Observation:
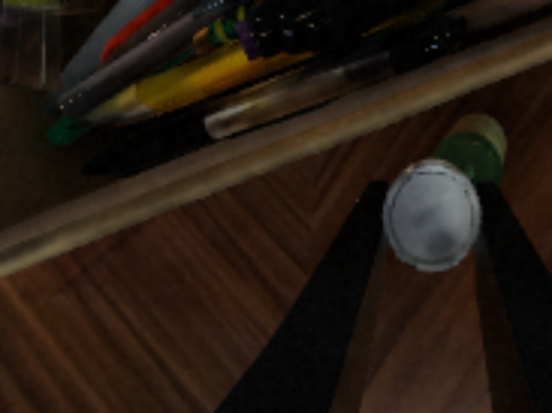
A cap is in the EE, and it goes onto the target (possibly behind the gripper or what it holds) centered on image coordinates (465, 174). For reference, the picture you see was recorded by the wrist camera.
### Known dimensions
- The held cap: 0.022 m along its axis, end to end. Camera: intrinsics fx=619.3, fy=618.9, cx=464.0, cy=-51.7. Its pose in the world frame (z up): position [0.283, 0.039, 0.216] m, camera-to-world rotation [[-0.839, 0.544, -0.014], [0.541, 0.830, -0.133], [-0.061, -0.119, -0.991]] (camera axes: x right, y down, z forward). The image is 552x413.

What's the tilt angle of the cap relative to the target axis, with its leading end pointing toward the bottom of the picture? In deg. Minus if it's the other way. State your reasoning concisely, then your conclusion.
Leading end at (432, 202)
20 mm back along its center line: (433, 218)
If it were straight, that would be at (420, 232)
The difference has a component of 13.9 px toward the top of the picture
At about 5.38 px/mm, that's 13.9 / 5.38 = 2.6 mm
Its rear end leans asin(2.6 / 20) = 7° that way, so its leading end points toward the bottom of the picture
Answer: 7

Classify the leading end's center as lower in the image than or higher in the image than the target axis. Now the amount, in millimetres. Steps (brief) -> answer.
Leading end at (432, 202), target at (465, 174)
Gap along the axis ≈ 14.6 mm
Pushed straight on, it lands at (438, 185)
Its miss has a component of 12.0 px toward the bottom of the picture
Scale that way ≈ 4.16 px/mm
Offset = 12.0 / 4.16 = 2.9 mm
Answer: Lower, 2.9 mm

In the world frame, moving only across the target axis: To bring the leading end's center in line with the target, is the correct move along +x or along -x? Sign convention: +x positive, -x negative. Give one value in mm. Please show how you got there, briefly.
Move right ≈ 6.5 mm, along [-0.84, 0.54, 0.00]
Move toward the bottom of the picture ≈ -2.9 mm, along [0.54, 0.84, 0.00]
x: 6.5 × -0.84 + -2.9 × 0.54 = -7.0 mm
Answer: -7.0

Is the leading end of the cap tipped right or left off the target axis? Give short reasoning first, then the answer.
Leading end at (432, 202)
20 mm back along its center line: (433, 218)
If it were straight, that would be at (420, 232)
The difference has a component of 12.5 px right
At about 5.12 px/mm, that's 12.5 / 5.12 = 2.4 mm
Its rear end leans asin(2.4 / 20) = 7° that way, so its leading end points left
Answer: Left

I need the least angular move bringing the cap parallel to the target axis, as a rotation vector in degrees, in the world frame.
[-2, 10, 0]

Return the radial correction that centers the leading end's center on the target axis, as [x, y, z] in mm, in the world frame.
[-7.0, 1.1, 0.0]

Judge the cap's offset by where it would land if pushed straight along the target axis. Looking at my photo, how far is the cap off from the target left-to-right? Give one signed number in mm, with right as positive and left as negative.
-6.5 mm

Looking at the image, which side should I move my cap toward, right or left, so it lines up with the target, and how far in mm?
Right, 6.5 mm
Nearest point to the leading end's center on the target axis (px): (461, 189)
